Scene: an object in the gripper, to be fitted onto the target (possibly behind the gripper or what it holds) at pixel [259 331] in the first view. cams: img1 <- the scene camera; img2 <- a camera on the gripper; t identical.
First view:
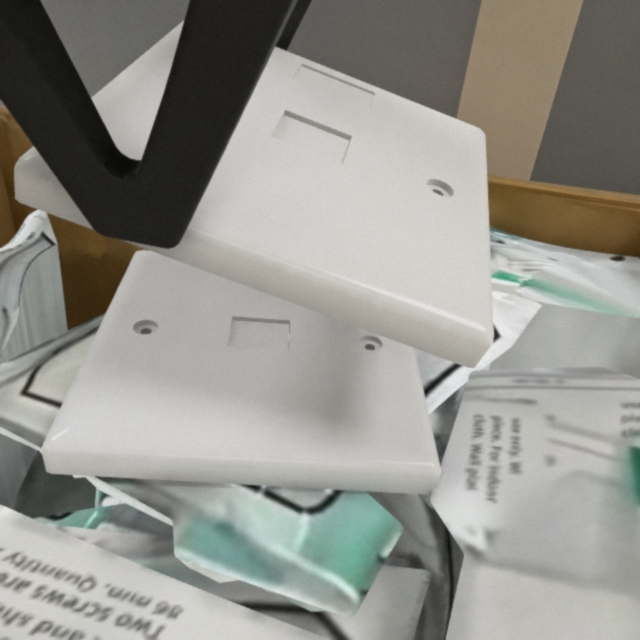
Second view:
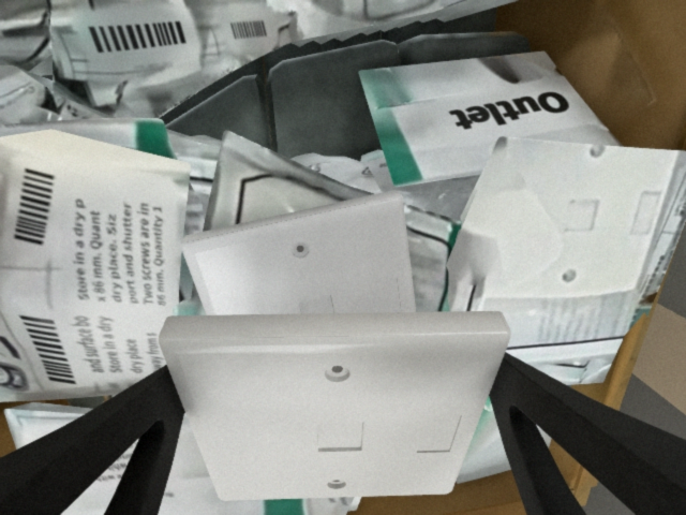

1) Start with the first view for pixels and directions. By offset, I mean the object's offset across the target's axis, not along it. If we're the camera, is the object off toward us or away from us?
toward us

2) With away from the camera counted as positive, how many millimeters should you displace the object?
0.8 mm

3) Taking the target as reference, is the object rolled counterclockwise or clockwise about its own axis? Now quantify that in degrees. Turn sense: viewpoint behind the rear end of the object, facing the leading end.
10 degrees clockwise

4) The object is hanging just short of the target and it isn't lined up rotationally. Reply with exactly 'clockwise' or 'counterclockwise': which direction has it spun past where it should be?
clockwise

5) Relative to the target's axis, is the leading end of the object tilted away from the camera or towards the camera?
away

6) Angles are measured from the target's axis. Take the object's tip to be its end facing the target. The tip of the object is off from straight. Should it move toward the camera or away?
toward

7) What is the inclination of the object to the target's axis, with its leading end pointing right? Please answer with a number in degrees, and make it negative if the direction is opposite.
-12

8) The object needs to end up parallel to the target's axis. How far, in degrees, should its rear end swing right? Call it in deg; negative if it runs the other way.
-12
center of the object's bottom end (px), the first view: (300, 171)
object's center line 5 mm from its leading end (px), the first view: (307, 153)
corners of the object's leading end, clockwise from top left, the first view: (10, 199), (185, 40), (474, 155), (477, 371)
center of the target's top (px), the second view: (318, 315)
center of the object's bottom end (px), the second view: (336, 411)
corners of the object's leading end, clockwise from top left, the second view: (164, 315), (504, 310), (447, 473), (222, 479)
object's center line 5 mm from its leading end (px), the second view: (336, 425)
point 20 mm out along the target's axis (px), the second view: (323, 342)
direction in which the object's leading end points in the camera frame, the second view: [-0.03, -0.59, 0.80]
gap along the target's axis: 47.4 mm
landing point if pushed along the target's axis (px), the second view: (320, 331)
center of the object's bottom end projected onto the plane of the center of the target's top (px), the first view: (288, 335)
